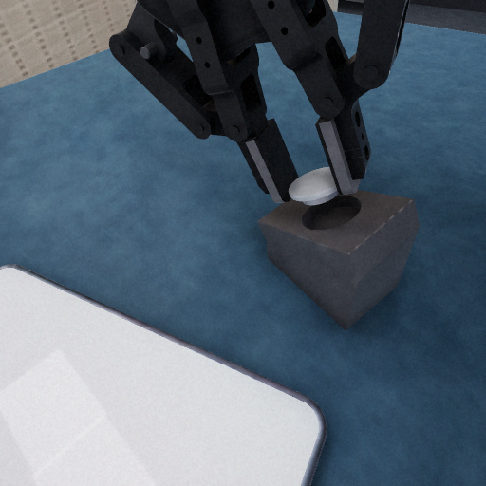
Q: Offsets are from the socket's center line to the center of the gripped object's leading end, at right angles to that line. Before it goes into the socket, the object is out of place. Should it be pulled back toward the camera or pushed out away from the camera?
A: Pulled back
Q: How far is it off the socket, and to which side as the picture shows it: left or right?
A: 1.8 mm to the left
